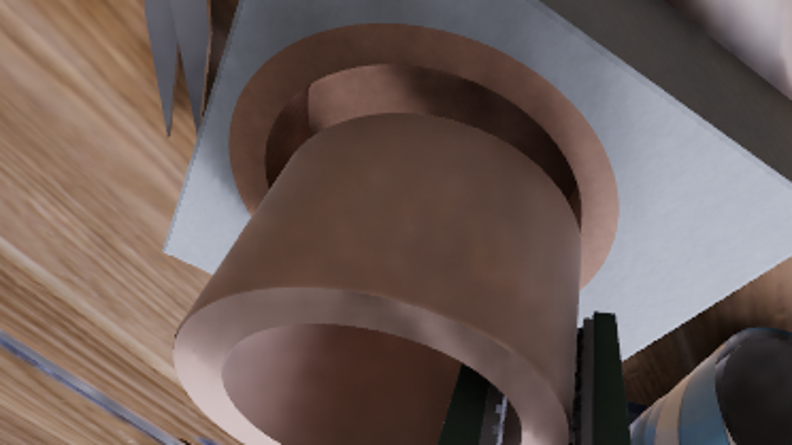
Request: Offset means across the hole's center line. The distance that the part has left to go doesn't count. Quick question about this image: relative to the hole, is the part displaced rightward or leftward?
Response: It's displaced rightward.
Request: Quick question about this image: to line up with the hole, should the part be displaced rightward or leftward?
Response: It should be displaced leftward.
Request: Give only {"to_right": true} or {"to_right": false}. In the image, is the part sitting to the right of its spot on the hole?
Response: {"to_right": true}
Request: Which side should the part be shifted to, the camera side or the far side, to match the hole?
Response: The camera side, 6.4 mm.
